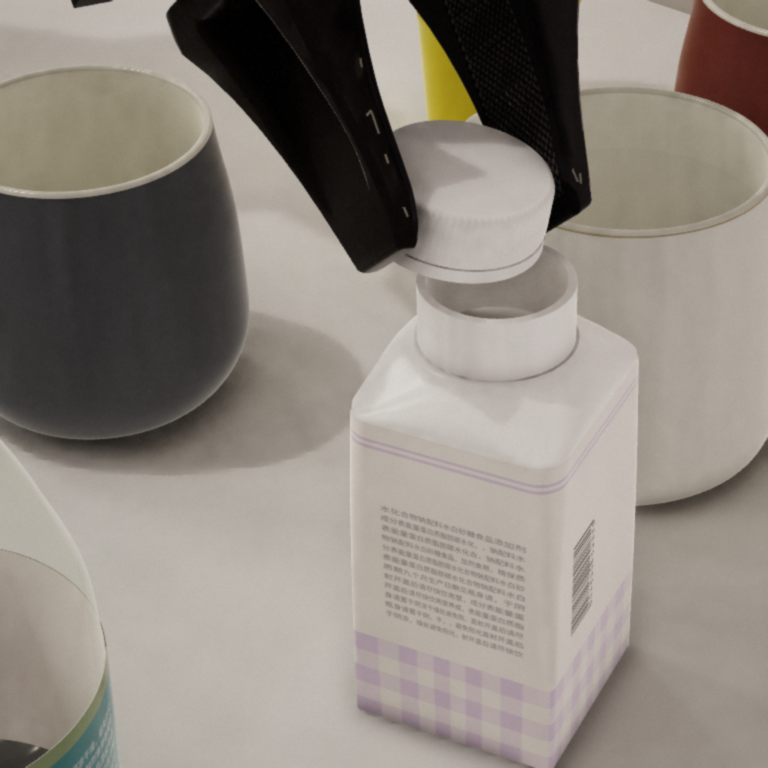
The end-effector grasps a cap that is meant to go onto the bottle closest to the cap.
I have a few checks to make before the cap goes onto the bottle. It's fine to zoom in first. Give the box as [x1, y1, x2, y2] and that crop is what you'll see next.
[270, 40, 660, 430]
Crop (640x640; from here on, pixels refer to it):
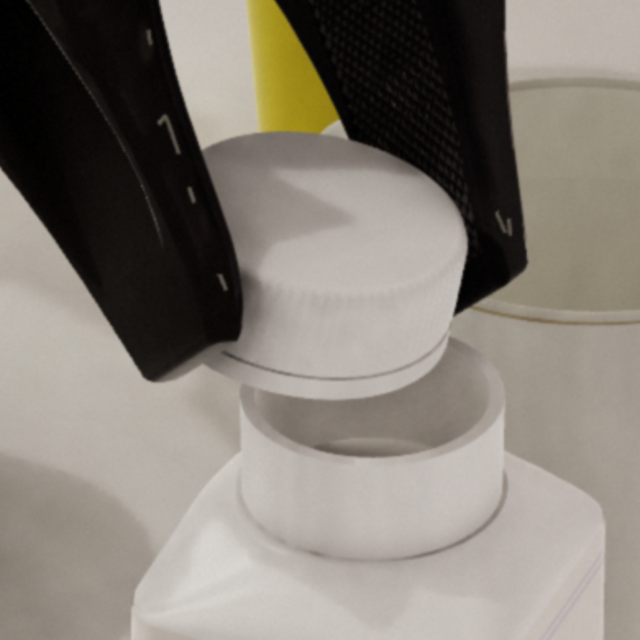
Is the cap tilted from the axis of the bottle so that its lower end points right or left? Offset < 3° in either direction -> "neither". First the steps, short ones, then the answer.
Lower end at x=300, y=309
10 mm back along its center line: x=311, y=249
If it were straight, that would be at x=299, y=246
The difference has a component of 12.4 px right
At about 7.26 px/mm, that's 12.4 / 7.26 = 1.7 mm
Its top leans asin(1.7 / 10) = 10° that way, so its lower end points left
=> Left
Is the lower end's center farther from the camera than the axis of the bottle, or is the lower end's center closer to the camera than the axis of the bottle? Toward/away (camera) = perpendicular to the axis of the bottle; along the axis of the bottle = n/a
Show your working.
Lower end at x=300, y=309, bottle at x=372, y=392
Gap along the axis ≈ 8.9 mm
Pushed straight on, it lands at x=300, y=363
Its miss has a component of 29.0 px farther from the camera
Scale that way ≈ 3.83 px/mm
Offset = 29.0 / 3.83 = 7.6 mm
=> Farther
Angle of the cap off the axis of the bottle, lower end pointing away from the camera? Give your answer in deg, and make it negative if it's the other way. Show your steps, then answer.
If it were straight, the cap would be seen about 59° from end-on
It's seen about 56° from end-on
Its top leans 59 - 56 = 3° closer to the camera, so its lower end points farther from the camera
=> 3
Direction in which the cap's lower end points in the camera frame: [-0.14, 0.77, 0.62]
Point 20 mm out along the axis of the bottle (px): x=372, y=267
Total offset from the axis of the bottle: 12.6 mm
